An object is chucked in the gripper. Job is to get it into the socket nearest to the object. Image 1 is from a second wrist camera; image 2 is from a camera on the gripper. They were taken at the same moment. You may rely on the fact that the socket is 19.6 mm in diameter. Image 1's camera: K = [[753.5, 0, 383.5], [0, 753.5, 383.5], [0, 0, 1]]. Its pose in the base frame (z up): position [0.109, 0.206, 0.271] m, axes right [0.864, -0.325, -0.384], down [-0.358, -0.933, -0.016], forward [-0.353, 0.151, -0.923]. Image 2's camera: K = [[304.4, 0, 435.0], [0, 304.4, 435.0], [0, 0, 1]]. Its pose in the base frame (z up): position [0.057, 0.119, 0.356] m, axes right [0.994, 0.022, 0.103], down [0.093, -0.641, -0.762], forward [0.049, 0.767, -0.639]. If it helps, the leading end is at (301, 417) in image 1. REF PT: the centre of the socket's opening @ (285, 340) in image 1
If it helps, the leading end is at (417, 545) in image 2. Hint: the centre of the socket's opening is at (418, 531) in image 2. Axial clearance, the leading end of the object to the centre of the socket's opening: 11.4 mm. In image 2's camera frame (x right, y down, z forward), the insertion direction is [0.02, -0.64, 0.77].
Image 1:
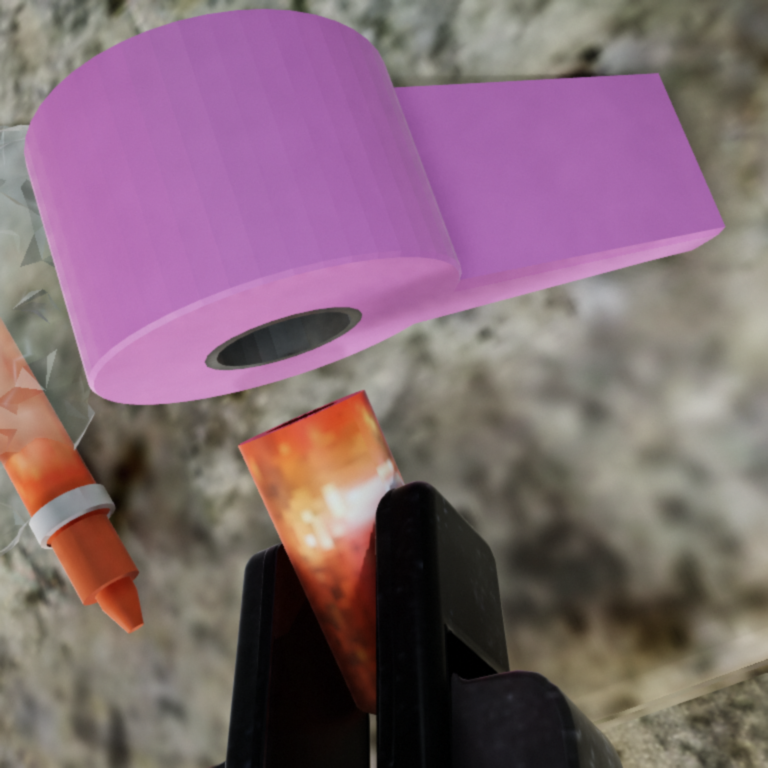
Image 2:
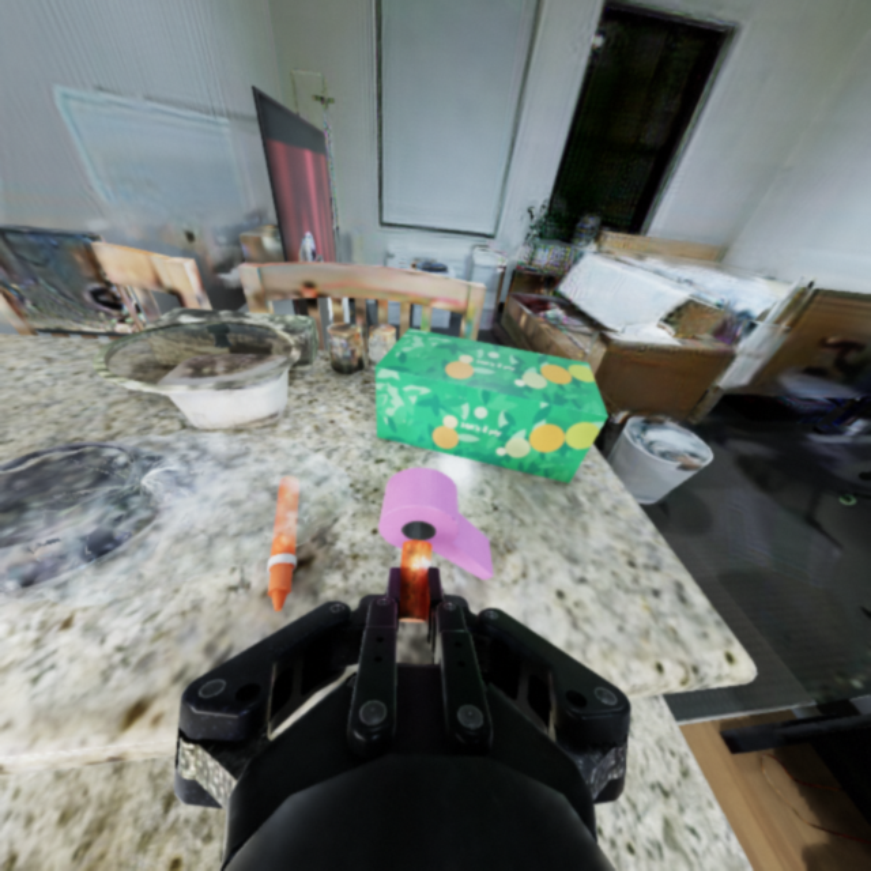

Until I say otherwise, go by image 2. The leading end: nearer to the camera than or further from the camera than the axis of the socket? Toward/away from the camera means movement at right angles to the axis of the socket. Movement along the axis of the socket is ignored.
nearer
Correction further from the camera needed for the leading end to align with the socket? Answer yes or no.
yes
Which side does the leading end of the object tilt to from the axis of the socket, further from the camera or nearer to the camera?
nearer
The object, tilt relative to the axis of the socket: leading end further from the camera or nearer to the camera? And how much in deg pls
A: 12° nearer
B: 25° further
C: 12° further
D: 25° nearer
A
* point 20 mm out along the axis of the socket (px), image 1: (329, 475)
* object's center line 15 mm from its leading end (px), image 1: (345, 516)
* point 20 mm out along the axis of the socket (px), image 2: (416, 559)
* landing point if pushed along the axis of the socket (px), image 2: (418, 529)
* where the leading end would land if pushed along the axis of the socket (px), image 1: (276, 340)
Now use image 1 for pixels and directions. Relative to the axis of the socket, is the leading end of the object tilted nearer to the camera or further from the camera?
nearer
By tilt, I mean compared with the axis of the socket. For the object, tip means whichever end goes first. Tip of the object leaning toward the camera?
Yes
